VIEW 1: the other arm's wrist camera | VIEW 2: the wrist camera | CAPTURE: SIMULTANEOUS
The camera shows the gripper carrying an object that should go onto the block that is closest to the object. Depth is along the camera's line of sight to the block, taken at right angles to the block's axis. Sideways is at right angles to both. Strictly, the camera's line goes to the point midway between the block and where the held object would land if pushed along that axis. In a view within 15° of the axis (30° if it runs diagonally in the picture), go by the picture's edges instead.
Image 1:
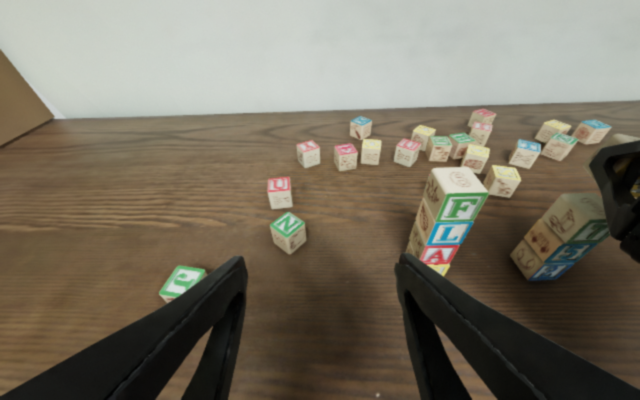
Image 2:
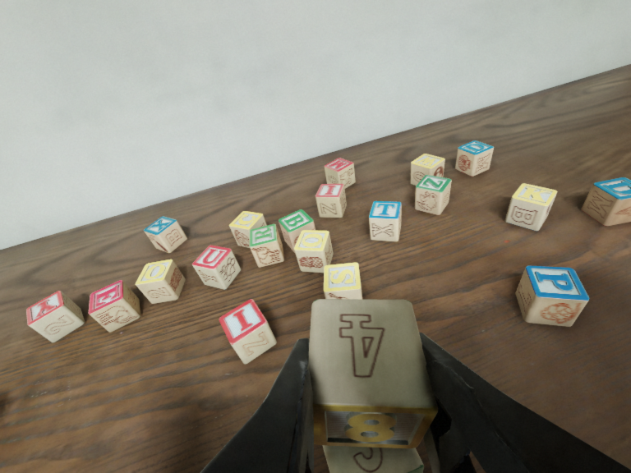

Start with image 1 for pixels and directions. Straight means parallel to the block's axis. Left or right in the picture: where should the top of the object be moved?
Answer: Left
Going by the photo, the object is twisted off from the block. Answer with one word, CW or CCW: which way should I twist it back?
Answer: CCW
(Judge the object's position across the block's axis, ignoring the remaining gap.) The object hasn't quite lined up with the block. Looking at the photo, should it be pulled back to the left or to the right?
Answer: It should be pulled back to the right.
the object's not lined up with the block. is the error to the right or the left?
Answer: to the left
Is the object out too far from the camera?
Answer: Yes
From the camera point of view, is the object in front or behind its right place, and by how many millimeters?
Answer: Behind, 4.9 mm
